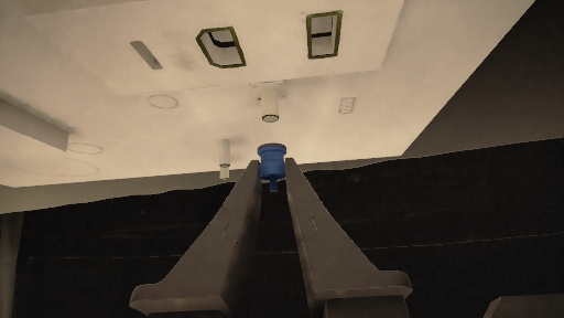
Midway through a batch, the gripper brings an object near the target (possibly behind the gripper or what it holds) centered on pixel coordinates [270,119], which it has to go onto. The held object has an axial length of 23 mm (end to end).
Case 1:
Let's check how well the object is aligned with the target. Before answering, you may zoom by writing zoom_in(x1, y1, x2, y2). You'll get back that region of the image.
zoom_in(230, 90, 350, 210)
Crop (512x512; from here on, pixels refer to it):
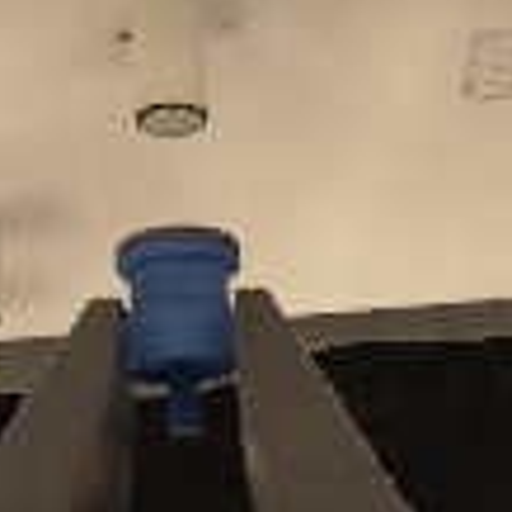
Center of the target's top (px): [172, 122]
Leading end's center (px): [177, 244]
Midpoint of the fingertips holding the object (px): [190, 308]
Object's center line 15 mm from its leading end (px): [182, 368]
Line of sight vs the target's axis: 65 degrees
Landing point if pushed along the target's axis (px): [172, 148]
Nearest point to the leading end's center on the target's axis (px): [177, 222]
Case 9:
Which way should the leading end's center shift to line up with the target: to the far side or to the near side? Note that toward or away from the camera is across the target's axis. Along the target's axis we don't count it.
Near side
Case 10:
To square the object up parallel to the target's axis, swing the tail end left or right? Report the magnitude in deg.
0 degrees
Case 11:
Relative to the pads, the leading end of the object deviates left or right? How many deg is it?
0 degrees
